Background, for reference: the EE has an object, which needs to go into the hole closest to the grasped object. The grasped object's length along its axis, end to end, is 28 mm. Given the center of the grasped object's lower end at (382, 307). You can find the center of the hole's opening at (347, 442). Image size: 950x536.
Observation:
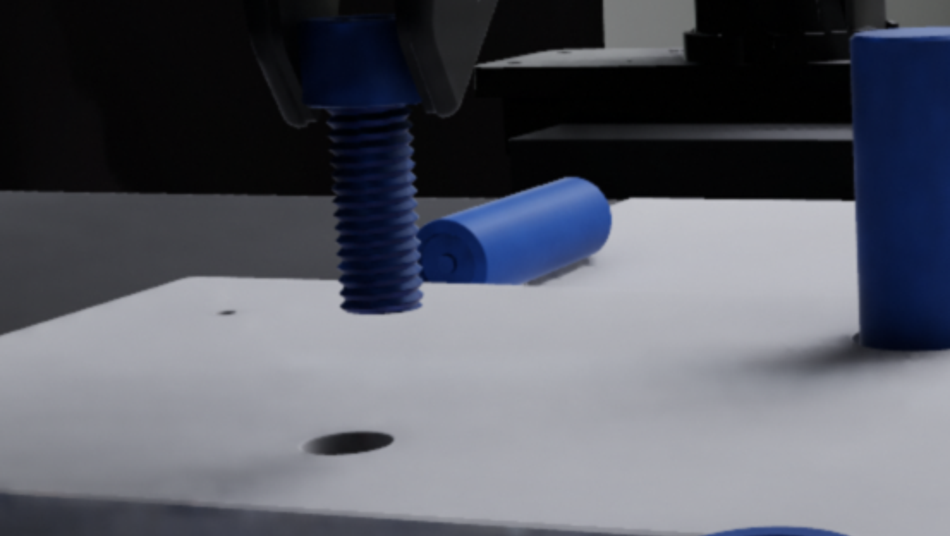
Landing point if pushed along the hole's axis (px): (393, 445)
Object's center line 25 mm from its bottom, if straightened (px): (362, 52)
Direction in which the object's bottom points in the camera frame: [0.03, 0.98, 0.20]
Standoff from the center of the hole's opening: 1.4 cm
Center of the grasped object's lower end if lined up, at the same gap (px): (335, 306)
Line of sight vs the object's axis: 80°
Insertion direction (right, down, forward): [0.04, 0.98, 0.21]
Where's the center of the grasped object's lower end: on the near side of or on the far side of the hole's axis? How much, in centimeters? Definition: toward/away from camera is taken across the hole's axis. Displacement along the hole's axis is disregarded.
Near side, 0.3 cm
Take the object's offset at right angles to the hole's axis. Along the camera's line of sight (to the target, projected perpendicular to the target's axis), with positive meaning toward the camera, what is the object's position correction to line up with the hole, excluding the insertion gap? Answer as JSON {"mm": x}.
{"mm": -3}
